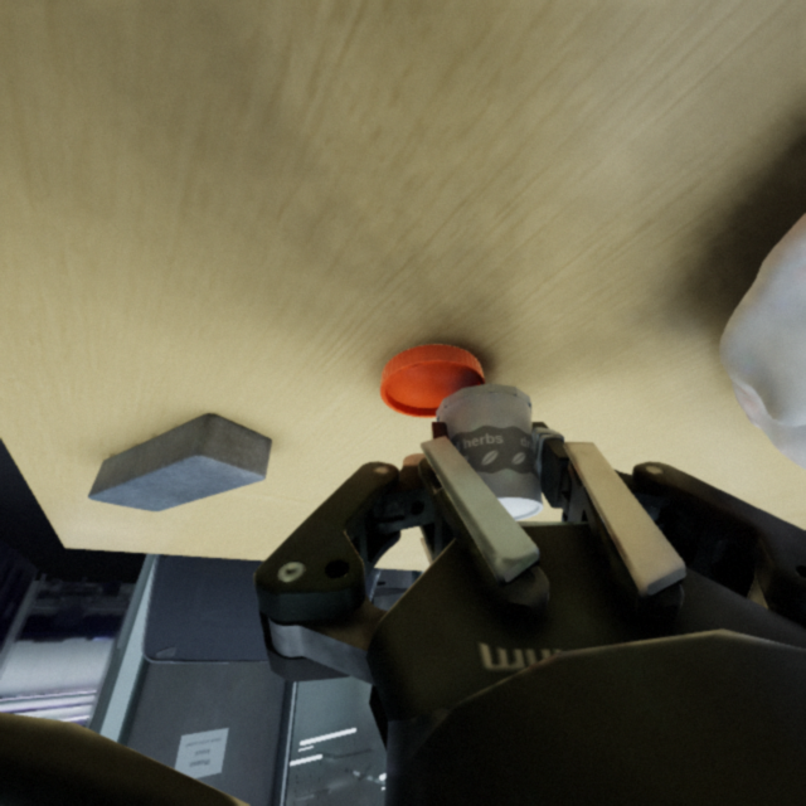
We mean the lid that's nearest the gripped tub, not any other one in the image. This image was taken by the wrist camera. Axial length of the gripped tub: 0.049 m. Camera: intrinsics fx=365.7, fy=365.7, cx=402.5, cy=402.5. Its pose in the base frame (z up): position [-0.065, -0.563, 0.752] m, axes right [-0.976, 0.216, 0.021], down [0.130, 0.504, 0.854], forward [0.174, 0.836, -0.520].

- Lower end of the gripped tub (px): (482, 410)
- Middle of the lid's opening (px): (432, 392)
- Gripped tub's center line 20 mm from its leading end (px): (488, 447)
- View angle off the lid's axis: 57 degrees
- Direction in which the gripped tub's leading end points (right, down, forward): [0.00, -0.84, 0.54]
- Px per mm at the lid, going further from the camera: 1.1
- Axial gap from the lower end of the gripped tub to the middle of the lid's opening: 0.0092 m
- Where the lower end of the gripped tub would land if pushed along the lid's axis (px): (480, 394)
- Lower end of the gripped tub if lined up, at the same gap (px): (433, 408)
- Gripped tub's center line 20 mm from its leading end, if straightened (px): (488, 448)
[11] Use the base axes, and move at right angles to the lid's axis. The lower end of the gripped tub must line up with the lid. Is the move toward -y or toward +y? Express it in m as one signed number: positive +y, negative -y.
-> -0.0079
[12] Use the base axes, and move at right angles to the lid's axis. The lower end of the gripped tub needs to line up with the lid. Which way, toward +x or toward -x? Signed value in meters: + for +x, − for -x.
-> 0.0231
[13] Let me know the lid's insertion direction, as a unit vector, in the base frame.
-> [0.00, 0.00, -1.00]
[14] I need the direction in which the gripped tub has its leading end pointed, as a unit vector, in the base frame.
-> [-0.01, 0.03, -1.00]
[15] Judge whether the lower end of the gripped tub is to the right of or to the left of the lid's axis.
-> Right
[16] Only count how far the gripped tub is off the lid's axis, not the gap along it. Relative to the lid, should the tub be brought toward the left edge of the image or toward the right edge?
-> It should be brought toward the left edge.
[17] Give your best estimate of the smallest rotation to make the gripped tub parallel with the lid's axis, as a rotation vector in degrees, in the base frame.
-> [-2, -1, 0]
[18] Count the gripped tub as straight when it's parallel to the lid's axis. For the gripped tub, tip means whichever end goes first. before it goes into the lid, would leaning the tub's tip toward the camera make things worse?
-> no
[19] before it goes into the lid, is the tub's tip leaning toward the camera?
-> no
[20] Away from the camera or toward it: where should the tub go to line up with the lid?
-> Toward it
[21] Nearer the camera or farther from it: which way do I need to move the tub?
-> Nearer the camera.
